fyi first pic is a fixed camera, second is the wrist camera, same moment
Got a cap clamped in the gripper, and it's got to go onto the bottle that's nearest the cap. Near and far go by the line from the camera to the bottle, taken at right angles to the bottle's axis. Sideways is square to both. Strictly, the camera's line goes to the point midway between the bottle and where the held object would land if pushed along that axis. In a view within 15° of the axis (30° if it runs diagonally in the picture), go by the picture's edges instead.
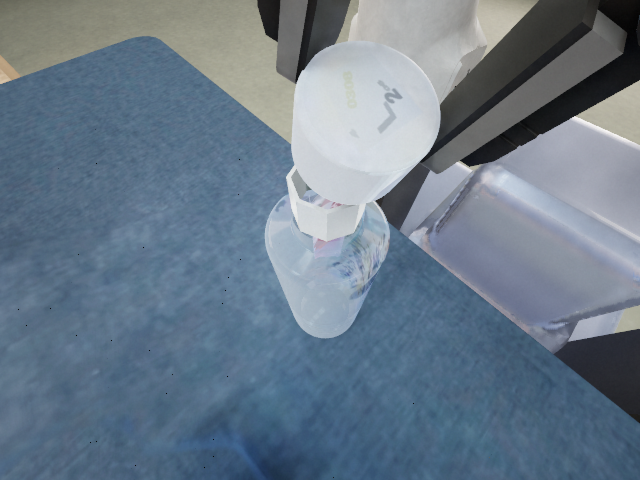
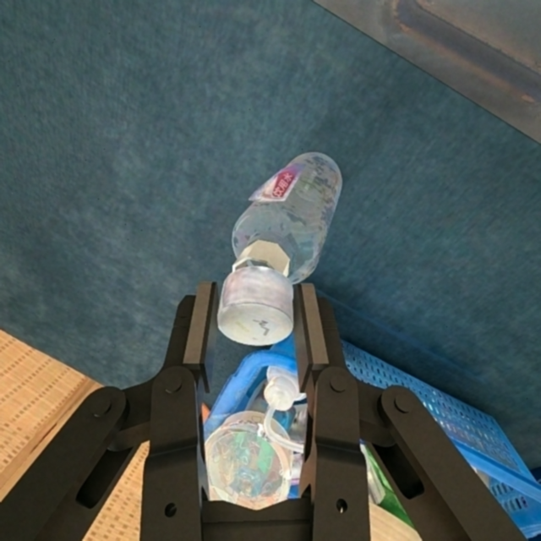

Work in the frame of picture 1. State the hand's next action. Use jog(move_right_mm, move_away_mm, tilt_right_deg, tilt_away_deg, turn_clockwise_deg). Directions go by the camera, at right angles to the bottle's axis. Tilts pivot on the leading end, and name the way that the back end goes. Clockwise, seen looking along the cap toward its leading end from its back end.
jog(-5.4, -1.2, -9, 16, 0)
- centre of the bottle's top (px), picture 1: (328, 177)
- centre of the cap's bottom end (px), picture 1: (347, 152)
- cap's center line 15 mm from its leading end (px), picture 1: (363, 119)
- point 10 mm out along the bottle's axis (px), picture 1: (329, 154)
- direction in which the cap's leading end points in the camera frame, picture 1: [-0.14, 0.21, 0.97]
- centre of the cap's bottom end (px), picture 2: (258, 288)
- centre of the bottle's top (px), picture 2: (255, 279)
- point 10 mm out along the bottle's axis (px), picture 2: (248, 291)
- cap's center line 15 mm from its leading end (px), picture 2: (255, 314)
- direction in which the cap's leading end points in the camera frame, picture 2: [0.05, -0.73, 0.68]
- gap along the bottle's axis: 10 mm
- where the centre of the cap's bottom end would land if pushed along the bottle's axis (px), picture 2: (264, 277)
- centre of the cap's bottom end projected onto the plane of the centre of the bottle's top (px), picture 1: (345, 176)
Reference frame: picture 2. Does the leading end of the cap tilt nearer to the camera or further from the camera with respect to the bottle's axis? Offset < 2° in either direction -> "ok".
nearer
